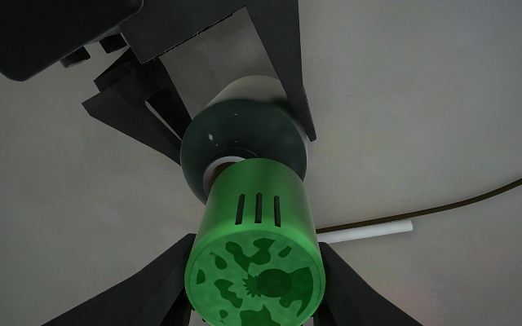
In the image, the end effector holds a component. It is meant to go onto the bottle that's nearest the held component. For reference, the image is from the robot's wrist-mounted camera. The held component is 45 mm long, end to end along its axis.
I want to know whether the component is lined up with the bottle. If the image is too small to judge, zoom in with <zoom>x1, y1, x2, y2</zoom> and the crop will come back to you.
<zoom>130, 70, 350, 290</zoom>
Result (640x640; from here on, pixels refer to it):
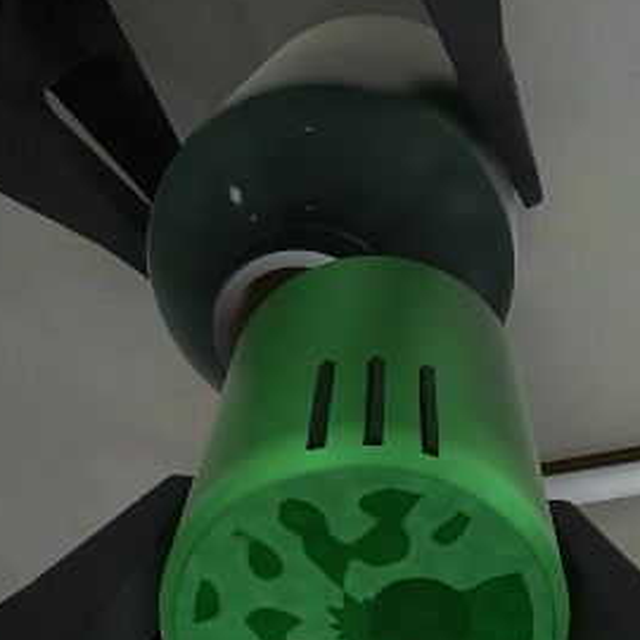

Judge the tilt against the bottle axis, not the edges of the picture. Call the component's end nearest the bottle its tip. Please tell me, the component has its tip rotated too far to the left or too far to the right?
Too far to the left.

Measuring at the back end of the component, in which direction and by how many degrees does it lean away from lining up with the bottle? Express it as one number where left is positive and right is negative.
-5°

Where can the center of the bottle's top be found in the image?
[300, 338]

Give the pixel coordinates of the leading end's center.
[374, 388]

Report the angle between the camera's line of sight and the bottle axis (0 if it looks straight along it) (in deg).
27°

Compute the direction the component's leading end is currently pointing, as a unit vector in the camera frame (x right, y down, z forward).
[0.02, -0.37, 0.93]

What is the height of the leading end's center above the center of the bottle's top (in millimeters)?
12.3 mm

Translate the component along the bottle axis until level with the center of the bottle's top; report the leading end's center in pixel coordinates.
[384, 346]

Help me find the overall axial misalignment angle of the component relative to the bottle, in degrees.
5°
